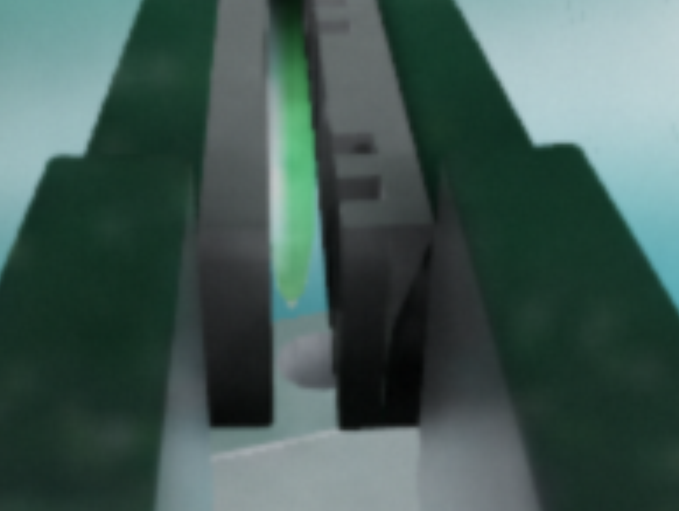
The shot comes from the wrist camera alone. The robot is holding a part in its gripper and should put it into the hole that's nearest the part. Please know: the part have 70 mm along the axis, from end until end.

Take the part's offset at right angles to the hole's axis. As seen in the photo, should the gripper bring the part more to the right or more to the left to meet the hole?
It should bring it more to the right.
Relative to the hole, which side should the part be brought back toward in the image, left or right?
Right
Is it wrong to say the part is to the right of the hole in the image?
Yes
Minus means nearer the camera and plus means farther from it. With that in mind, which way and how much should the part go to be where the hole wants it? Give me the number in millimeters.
-2 mm
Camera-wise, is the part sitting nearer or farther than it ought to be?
farther
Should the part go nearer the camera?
Yes
